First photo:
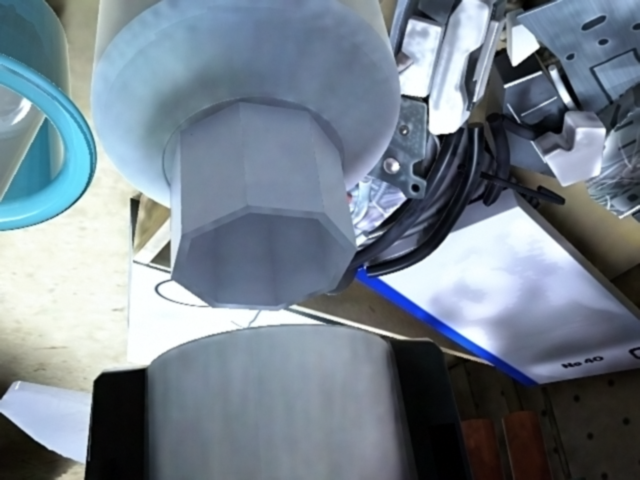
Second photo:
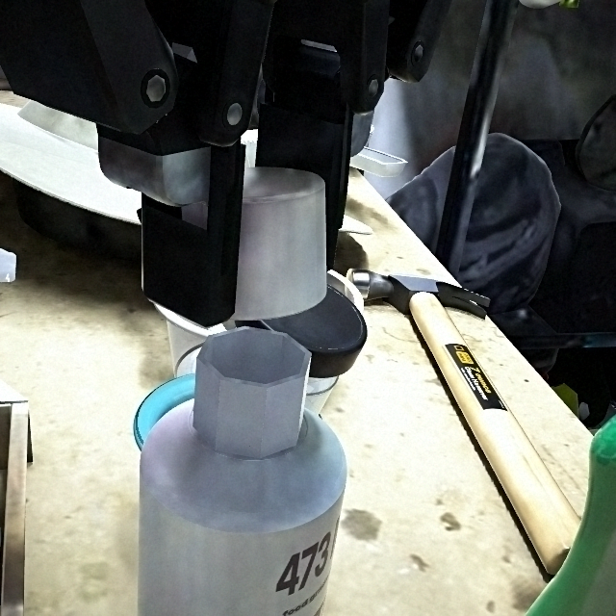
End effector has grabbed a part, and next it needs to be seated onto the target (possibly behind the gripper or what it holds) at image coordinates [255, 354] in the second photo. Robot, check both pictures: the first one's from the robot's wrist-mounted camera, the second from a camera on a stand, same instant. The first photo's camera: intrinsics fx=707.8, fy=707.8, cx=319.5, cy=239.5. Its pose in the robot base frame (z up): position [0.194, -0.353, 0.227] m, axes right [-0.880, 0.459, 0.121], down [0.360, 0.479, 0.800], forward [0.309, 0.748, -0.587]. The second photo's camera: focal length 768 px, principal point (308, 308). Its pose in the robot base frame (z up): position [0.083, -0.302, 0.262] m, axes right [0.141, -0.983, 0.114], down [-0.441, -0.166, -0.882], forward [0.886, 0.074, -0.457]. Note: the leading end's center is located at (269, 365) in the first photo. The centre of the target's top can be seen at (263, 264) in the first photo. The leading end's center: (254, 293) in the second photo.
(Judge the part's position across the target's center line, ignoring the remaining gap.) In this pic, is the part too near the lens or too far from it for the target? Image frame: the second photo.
Too far
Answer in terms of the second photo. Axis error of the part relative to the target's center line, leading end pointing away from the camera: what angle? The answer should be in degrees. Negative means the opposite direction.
-6.1
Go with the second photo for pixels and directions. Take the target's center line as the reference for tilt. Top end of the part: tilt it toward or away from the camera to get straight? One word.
toward
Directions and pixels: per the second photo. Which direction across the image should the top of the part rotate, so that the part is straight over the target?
Right
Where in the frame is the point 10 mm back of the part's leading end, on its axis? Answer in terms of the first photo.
(276, 441)
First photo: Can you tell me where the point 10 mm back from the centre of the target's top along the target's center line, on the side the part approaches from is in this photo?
(269, 325)
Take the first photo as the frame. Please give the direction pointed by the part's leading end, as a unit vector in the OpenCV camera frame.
[-0.11, -0.89, 0.44]
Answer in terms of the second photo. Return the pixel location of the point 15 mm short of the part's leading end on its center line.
(251, 229)
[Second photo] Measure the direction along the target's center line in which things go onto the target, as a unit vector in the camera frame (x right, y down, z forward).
[-0.11, 0.88, 0.46]
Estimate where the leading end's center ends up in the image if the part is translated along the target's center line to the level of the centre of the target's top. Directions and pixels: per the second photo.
(249, 350)
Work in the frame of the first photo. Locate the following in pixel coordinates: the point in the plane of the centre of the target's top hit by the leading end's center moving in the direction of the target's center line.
(261, 272)
